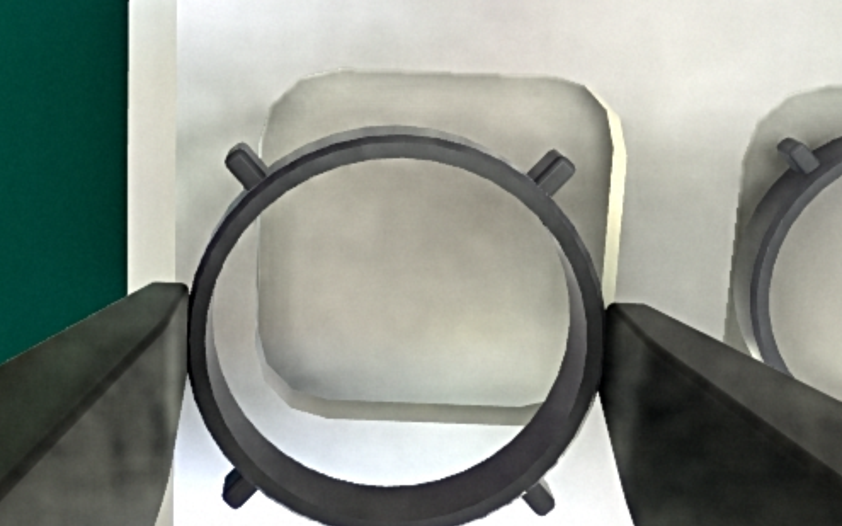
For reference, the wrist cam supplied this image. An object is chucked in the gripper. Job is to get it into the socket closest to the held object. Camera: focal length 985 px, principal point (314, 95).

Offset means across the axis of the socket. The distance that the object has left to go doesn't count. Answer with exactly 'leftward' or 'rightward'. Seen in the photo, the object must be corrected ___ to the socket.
rightward
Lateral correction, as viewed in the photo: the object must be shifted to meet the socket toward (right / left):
Right
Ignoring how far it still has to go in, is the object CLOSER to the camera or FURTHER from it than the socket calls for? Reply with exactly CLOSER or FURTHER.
CLOSER
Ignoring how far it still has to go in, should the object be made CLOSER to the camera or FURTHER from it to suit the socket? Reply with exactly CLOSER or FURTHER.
FURTHER
